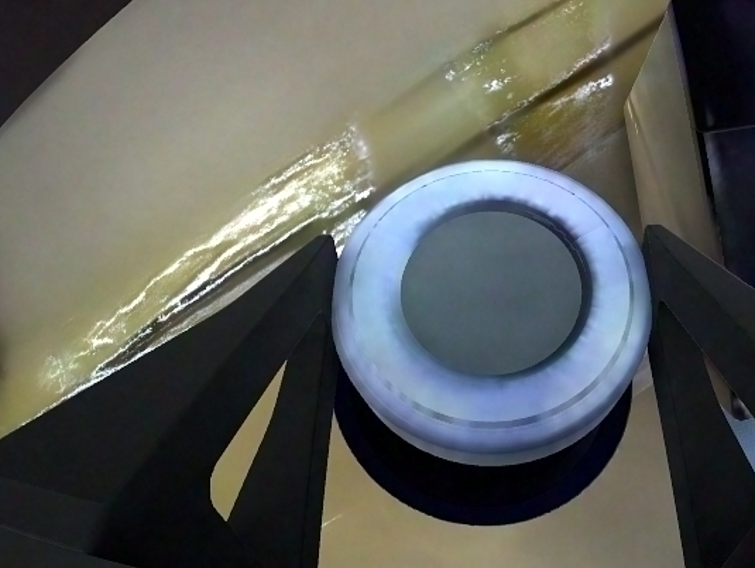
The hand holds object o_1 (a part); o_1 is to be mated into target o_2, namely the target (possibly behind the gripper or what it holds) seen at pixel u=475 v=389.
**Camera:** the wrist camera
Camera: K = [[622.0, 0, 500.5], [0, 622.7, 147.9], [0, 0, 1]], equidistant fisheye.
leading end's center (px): [491, 318]
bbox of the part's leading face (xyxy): [345, 194, 638, 465]
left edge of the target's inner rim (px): [350, 382]
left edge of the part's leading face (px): [345, 308]
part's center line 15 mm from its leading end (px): [490, 286]
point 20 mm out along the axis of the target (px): [462, 411]
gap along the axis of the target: 21.2 mm
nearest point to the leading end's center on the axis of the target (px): [461, 412]
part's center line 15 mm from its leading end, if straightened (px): [482, 328]
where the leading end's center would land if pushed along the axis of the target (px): [501, 307]
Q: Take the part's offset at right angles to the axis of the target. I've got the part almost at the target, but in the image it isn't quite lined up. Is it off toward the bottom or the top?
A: top
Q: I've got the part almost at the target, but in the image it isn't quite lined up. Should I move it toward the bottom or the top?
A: bottom
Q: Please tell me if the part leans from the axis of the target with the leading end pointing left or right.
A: left
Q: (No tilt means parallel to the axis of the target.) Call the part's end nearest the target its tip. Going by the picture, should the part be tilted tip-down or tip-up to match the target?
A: tip-up
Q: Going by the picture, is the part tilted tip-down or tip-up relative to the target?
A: tip-down
